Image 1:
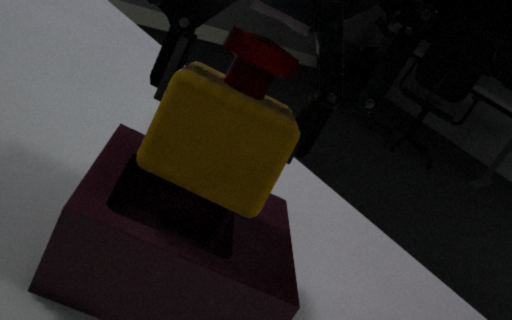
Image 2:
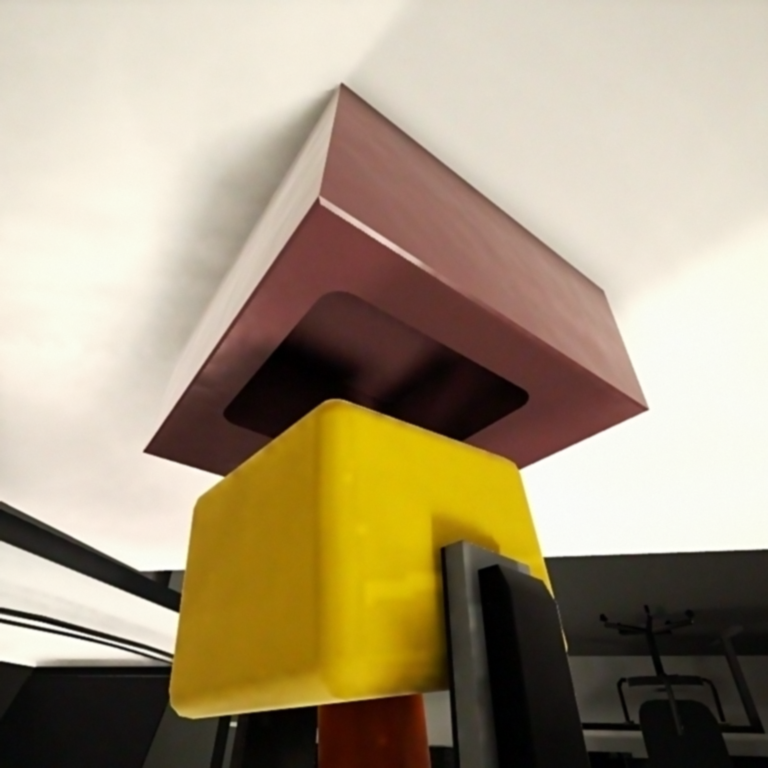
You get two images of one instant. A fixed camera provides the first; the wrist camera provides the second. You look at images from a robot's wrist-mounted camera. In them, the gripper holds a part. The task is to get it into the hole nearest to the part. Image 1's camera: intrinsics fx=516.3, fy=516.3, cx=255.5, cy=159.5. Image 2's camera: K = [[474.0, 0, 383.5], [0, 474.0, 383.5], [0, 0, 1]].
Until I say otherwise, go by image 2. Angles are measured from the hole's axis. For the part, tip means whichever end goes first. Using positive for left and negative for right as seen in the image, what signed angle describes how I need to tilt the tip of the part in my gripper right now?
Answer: -7°
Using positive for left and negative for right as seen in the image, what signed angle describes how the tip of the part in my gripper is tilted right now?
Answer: 7°
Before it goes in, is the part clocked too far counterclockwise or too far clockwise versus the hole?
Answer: clockwise
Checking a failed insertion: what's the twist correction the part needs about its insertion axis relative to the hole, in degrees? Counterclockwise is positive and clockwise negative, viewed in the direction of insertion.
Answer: 5°
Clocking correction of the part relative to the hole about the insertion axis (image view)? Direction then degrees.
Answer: CCW 5 deg
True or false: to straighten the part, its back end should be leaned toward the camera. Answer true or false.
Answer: true
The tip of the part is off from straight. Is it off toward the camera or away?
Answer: toward
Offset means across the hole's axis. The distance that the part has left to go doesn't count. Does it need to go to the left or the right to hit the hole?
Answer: right
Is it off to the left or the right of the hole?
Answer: left
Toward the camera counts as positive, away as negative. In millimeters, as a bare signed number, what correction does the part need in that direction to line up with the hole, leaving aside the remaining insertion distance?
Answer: 3.4
